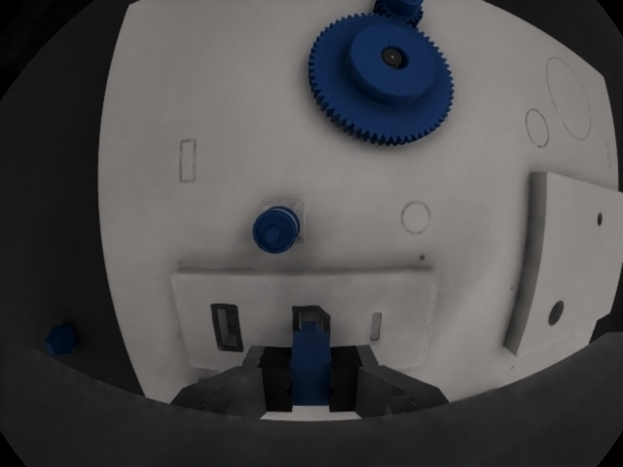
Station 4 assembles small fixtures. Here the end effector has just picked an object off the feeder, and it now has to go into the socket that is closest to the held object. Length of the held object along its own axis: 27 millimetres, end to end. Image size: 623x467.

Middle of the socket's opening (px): (311, 331)
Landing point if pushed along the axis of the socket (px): (310, 331)

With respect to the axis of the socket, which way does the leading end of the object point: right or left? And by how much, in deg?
0°

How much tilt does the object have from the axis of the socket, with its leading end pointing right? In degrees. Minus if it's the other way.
0

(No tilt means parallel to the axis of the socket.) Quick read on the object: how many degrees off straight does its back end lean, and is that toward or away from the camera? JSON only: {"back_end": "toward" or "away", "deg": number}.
{"back_end": "away", "deg": 4}

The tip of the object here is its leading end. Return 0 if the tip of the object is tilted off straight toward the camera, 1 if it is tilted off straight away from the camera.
0
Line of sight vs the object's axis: 36°
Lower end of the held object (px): (310, 338)
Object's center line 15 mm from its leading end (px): (310, 362)
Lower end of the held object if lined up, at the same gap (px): (311, 338)
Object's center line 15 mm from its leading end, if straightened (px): (311, 360)
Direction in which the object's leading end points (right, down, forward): [0.00, -0.22, 0.98]
